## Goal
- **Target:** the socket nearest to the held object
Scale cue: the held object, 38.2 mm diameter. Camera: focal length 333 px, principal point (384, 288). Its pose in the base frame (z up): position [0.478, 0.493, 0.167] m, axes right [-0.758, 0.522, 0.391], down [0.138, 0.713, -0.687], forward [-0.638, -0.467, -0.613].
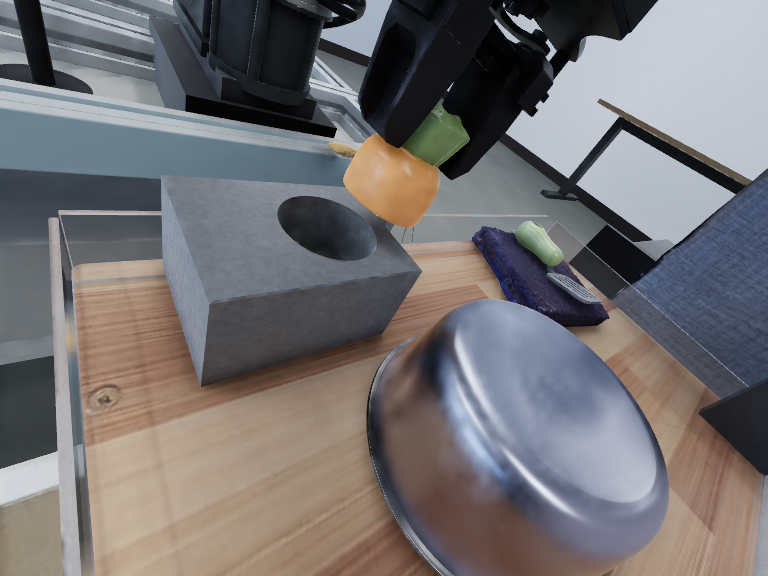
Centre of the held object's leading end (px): (380, 201)
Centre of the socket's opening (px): (329, 225)
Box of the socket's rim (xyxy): [277, 195, 376, 260]
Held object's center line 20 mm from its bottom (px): (405, 161)
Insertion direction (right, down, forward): [-0.39, 0.69, 0.61]
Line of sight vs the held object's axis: 73 degrees
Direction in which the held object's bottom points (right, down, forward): [-0.53, 0.70, 0.48]
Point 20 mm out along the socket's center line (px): (344, 184)
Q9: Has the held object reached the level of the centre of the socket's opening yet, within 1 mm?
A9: No
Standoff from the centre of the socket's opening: 13.5 mm
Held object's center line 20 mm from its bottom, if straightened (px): (399, 160)
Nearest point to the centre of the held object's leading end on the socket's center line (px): (339, 198)
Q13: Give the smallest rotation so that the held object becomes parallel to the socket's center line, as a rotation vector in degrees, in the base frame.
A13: [0, 11, 0]
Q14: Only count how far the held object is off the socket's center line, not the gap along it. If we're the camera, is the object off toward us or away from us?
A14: away from us
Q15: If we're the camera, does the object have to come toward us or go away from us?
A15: toward us
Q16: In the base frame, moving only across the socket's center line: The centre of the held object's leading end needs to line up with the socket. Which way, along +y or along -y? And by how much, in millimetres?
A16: 1.1 mm -y
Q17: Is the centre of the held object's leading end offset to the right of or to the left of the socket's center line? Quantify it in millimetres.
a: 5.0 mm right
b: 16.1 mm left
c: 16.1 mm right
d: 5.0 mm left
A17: c
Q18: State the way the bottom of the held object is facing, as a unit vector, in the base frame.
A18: [0.19, 0.00, -0.98]
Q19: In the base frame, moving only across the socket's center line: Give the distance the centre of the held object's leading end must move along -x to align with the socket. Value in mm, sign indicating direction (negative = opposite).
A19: -20.7
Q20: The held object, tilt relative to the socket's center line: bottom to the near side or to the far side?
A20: Near side
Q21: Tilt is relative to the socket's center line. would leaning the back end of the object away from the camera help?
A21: no
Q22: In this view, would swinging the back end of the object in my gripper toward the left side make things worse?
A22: No
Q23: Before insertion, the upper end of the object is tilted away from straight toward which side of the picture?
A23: Right
